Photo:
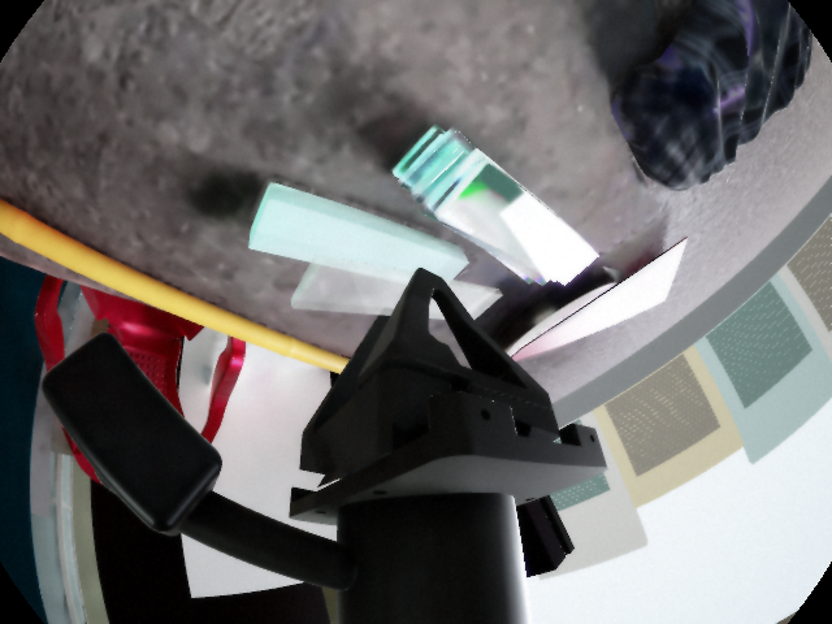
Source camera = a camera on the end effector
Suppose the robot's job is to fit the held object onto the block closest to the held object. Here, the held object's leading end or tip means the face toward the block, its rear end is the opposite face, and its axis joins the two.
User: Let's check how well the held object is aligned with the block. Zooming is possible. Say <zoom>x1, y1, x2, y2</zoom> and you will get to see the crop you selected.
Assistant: <zoom>190, 100, 600, 510</zoom>
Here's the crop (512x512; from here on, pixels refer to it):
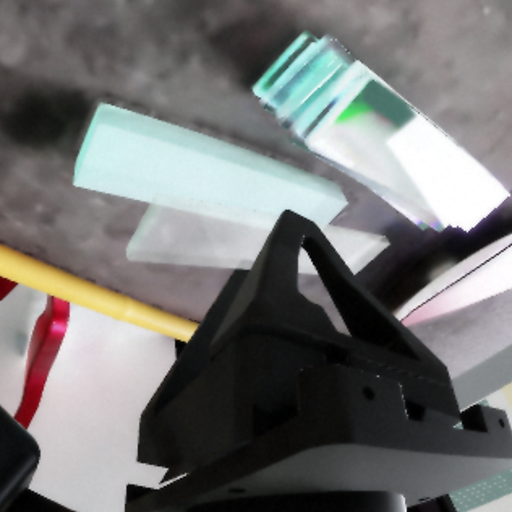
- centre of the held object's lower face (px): x=278, y=240
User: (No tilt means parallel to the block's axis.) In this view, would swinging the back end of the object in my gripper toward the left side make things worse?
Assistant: No
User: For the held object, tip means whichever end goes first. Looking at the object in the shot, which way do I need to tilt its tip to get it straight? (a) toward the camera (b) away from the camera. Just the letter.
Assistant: b
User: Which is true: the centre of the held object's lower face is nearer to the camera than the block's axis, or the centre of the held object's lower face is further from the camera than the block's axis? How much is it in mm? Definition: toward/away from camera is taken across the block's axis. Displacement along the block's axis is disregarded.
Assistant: 10.4 mm further
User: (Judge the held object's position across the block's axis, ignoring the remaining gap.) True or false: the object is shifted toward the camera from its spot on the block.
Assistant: False
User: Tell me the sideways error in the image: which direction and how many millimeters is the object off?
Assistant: Right, 13.9 mm
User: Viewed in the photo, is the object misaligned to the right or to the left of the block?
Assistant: Right
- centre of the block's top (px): x=226, y=193
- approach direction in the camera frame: [-0.29, -0.79, 0.54]
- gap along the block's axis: 24.2 mm
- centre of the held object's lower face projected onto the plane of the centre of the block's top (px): x=262, y=198
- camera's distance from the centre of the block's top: 17.4 cm
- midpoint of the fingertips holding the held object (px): x=276, y=242
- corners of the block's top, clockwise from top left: x=96, y=121, x=349, y=202, x=311, y=242, x=72, y=186
